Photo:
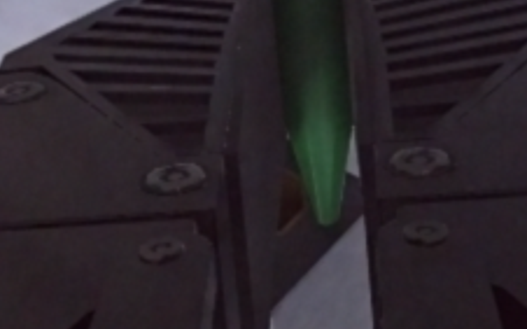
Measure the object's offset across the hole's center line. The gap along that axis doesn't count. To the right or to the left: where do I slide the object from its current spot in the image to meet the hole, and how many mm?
To the left, 9.3 mm
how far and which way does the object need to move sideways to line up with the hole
9.3 mm left
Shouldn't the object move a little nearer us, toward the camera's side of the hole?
No
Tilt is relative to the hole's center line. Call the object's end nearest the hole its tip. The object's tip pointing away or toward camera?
toward
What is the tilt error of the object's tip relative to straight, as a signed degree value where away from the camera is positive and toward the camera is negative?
-15°
